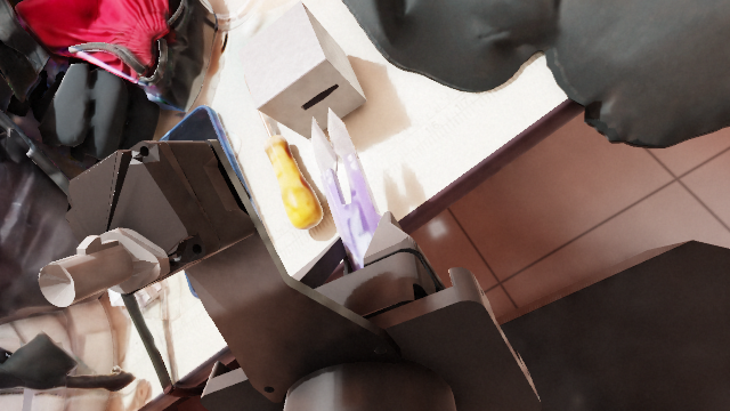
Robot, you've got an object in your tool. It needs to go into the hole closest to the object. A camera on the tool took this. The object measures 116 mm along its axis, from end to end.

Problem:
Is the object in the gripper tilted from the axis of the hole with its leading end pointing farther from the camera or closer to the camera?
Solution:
Closer
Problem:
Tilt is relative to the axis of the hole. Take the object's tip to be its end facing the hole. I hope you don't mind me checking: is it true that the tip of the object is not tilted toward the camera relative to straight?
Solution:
No
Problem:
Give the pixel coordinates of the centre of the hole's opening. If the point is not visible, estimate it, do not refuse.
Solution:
[320, 97]
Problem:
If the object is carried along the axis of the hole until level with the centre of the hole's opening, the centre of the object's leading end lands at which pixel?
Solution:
[309, 84]
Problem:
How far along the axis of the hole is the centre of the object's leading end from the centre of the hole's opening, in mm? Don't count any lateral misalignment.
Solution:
22.6 mm
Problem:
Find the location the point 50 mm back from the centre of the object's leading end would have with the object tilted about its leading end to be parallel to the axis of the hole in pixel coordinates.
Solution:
[347, 180]
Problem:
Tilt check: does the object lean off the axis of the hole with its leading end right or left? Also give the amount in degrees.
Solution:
Right, 2 degrees
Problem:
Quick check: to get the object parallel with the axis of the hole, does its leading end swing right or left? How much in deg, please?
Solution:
Left, 2 degrees
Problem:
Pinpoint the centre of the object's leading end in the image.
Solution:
[320, 112]
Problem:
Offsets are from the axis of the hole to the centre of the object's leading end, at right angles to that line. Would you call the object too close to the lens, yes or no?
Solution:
Yes
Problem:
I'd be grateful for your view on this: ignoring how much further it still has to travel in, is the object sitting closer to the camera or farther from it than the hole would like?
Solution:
closer
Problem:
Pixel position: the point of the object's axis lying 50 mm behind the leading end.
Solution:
[345, 182]
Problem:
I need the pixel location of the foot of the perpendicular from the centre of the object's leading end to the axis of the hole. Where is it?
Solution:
[330, 123]
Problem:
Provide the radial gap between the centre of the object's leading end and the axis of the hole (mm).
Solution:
15.9 mm
